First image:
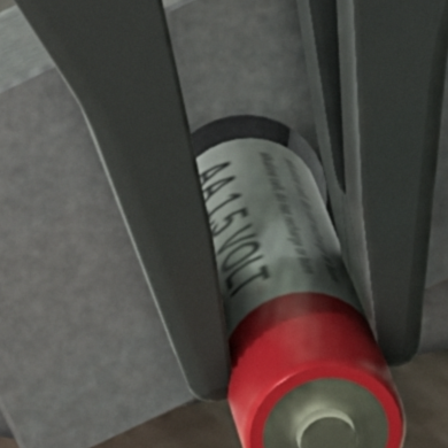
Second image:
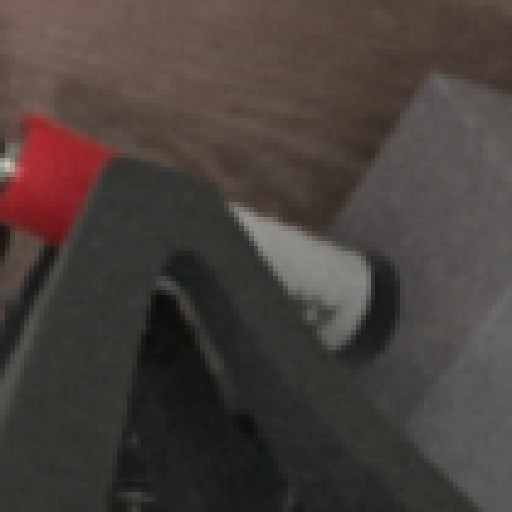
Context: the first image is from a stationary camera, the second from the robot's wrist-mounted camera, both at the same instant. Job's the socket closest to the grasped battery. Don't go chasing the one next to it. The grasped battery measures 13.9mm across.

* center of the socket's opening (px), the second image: (362, 309)
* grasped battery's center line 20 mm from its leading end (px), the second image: (212, 253)
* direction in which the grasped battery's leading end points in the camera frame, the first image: [-0.08, -0.40, 0.91]

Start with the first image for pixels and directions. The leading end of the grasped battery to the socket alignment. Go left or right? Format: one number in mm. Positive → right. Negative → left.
+0.3
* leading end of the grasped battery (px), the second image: (343, 305)

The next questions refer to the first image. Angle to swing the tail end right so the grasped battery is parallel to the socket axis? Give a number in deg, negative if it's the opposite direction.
-2

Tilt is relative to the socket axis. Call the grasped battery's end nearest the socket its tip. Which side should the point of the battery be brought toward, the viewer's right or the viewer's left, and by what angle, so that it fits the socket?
The viewer's right, 2°
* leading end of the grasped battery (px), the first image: (244, 203)
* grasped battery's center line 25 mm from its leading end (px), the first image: (283, 315)
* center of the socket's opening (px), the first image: (243, 196)
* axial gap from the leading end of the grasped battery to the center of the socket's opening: 3.5 mm

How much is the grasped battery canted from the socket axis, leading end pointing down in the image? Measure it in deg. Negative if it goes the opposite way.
-11
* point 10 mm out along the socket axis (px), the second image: (302, 296)
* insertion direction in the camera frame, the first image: [-0.04, -0.23, 0.97]

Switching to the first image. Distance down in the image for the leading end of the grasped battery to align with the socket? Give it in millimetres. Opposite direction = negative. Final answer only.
+0.2

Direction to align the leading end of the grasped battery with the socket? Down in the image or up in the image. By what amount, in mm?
0.2 mm down
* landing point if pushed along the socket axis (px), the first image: (240, 195)
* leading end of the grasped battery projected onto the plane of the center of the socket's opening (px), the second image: (364, 309)

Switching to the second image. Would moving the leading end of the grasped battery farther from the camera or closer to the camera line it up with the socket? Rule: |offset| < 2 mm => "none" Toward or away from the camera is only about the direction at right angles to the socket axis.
none

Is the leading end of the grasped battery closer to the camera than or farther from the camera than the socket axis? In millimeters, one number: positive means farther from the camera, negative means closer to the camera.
-0.3
